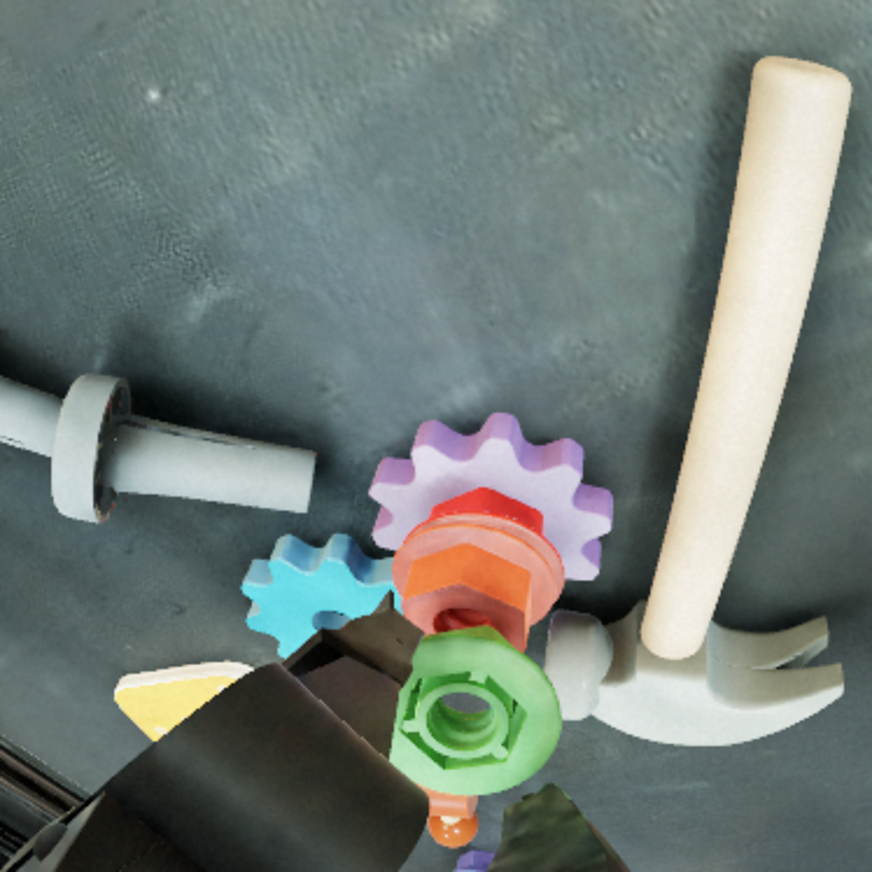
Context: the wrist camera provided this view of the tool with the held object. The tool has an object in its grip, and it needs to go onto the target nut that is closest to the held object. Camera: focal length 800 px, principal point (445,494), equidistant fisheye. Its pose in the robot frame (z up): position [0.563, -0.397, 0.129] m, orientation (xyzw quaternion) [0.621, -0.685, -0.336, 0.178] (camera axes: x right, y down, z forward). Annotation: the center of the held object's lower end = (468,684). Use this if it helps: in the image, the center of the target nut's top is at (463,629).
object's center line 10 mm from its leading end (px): (463,715)
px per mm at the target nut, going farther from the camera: 3.0
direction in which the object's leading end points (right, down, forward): [0.11, -0.33, 0.94]
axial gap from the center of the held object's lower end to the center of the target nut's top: 12.6 mm
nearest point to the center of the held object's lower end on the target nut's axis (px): (452,681)
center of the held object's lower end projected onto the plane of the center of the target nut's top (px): (478,632)

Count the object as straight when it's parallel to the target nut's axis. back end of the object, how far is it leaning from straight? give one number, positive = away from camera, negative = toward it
-25°

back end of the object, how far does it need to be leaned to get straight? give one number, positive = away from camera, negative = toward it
+25°

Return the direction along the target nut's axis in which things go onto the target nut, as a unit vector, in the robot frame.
[0.00, 0.00, -1.00]

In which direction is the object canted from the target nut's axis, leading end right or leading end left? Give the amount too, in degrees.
1 degree left

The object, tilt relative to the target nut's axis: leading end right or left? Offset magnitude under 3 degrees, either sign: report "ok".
ok

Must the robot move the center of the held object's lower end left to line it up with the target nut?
yes

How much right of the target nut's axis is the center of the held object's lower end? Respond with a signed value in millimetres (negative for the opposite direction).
3.0

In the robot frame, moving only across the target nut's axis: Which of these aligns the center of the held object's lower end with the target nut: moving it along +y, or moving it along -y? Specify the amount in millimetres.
2.9 mm +y

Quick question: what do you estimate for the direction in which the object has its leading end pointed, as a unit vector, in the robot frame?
[-0.40, 0.12, -0.91]
